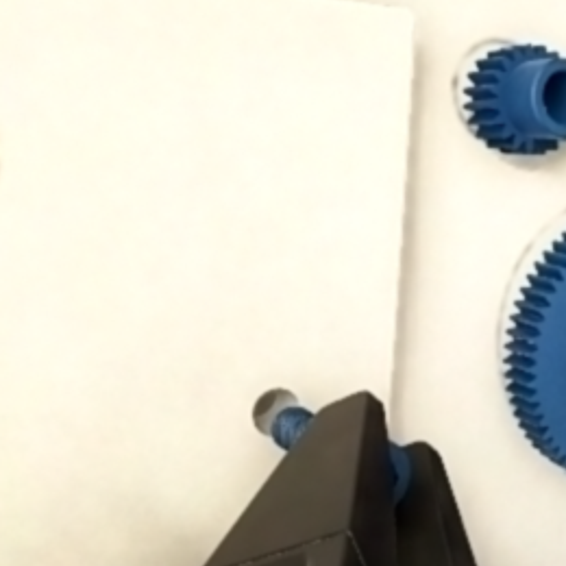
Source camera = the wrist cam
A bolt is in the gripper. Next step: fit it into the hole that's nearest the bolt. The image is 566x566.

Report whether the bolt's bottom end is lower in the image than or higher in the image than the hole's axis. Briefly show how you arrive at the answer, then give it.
Leading end at [291, 426], hole at [277, 413]
Gap along the axis ≈ 1.1 mm
Pushed straight in, it lands at [289, 425]
Its miss has a component of 13.3 px down in the image
Scale that way ≈ 5.28 px/mm
Offset = 13.3 / 5.28 = 2.5 mm
Answer: lower
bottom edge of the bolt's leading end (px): [290, 448]
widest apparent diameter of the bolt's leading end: 46 px
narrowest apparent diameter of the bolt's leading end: 37 px
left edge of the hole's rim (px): [253, 415]
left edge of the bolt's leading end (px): [270, 430]
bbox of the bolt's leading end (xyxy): [270, 404, 310, 448]
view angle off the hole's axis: 24°
